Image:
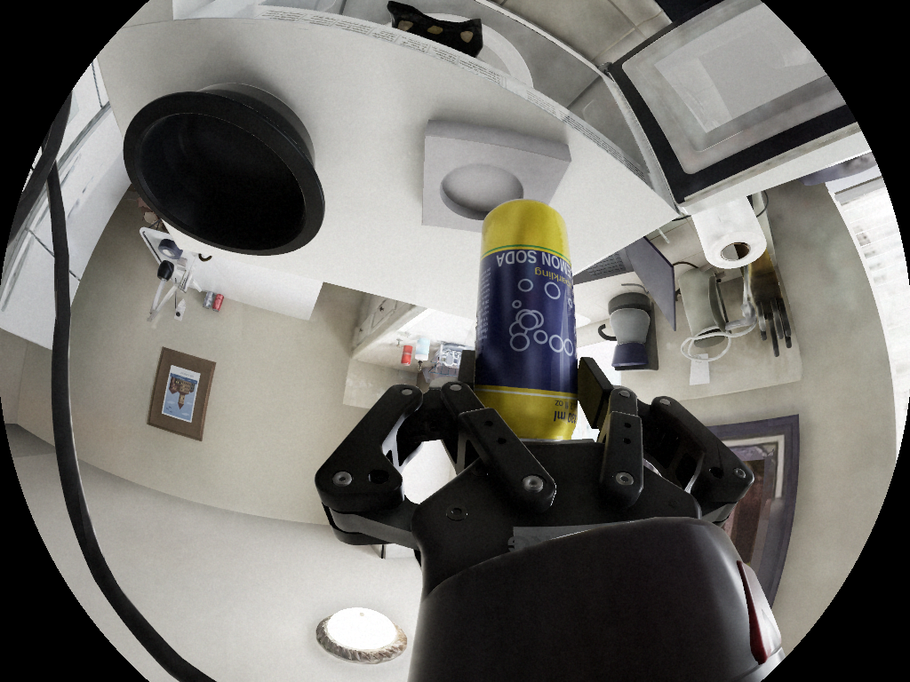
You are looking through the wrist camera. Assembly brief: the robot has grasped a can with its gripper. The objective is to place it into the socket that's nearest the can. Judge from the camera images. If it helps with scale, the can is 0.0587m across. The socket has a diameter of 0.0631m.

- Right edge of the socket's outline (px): [523, 195]
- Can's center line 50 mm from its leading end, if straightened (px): [524, 285]
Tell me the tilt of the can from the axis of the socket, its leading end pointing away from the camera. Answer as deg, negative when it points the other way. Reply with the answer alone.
+1
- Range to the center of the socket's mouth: 24.5 cm
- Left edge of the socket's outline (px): [439, 194]
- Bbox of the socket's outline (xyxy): [439, 162, 523, 220]
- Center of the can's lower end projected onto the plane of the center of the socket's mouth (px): [523, 195]
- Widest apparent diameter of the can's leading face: 73 px
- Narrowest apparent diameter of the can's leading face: 47 px
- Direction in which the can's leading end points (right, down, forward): [0.09, -0.94, 0.33]
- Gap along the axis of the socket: 27.1 mm
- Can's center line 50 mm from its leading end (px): [525, 284]
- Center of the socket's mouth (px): [481, 194]
